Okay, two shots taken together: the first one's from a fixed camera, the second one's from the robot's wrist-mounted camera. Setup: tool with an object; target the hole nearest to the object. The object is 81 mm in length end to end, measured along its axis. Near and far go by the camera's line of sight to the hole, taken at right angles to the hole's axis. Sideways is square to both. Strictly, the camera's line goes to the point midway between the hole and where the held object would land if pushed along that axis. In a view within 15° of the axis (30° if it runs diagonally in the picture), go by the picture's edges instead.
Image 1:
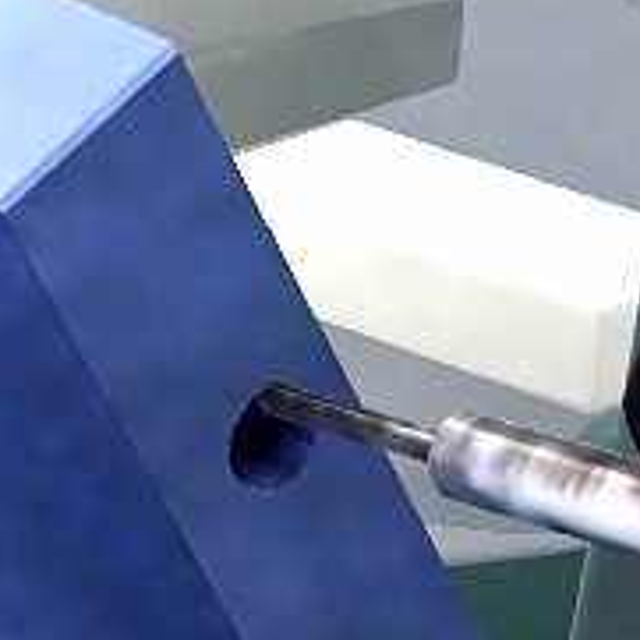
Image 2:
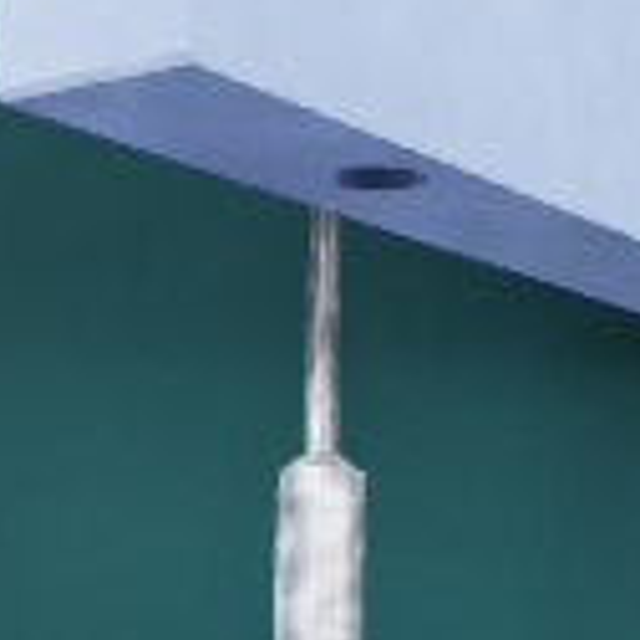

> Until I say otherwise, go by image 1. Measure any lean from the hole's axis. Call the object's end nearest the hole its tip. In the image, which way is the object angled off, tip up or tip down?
Tip down
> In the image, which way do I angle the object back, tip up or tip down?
Tip up
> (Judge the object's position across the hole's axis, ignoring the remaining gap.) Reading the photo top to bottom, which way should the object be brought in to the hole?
Toward the bottom
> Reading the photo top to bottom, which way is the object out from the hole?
Toward the top
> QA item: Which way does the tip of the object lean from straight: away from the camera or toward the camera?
The tip leans 4° away from the camera.
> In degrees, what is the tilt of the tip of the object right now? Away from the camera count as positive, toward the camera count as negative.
+4°
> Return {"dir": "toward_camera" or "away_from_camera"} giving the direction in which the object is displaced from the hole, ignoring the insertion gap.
{"dir": "toward_camera"}
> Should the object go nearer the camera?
No
